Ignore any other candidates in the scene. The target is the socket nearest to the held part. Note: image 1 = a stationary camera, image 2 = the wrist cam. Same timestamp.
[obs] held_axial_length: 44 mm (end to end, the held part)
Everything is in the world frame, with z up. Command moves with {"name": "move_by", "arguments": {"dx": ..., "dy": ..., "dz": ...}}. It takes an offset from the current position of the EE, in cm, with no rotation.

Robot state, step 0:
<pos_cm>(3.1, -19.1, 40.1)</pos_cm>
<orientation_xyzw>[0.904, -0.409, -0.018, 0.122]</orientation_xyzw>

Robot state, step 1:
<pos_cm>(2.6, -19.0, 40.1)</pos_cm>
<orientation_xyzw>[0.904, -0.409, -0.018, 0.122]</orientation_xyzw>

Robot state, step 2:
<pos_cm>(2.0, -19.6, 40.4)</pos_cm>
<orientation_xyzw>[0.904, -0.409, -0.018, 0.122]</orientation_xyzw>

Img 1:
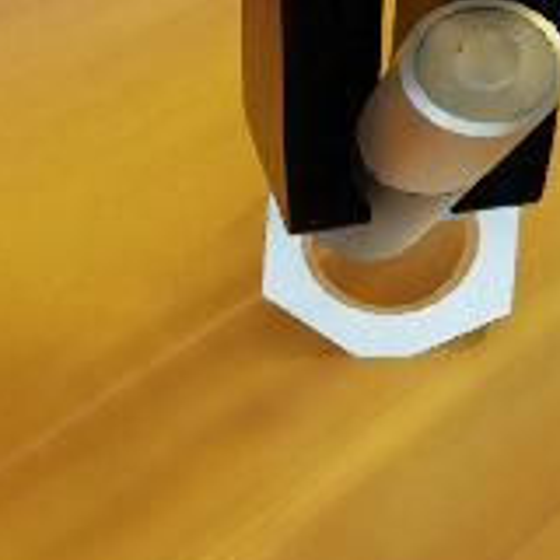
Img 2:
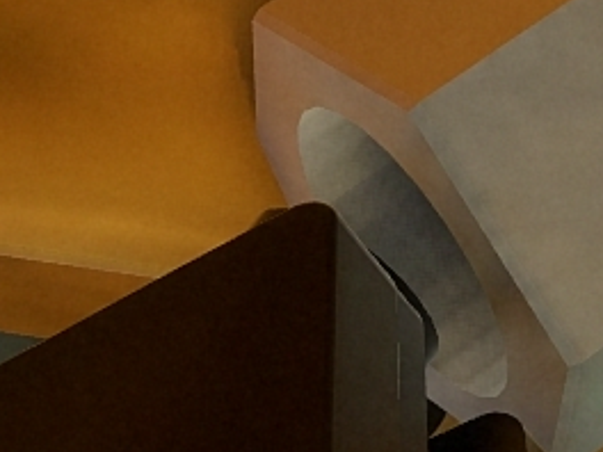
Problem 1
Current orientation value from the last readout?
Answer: [0.904, -0.409, -0.018, 0.122]
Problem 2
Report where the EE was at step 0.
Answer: (3.1, -19.1, 40.1)
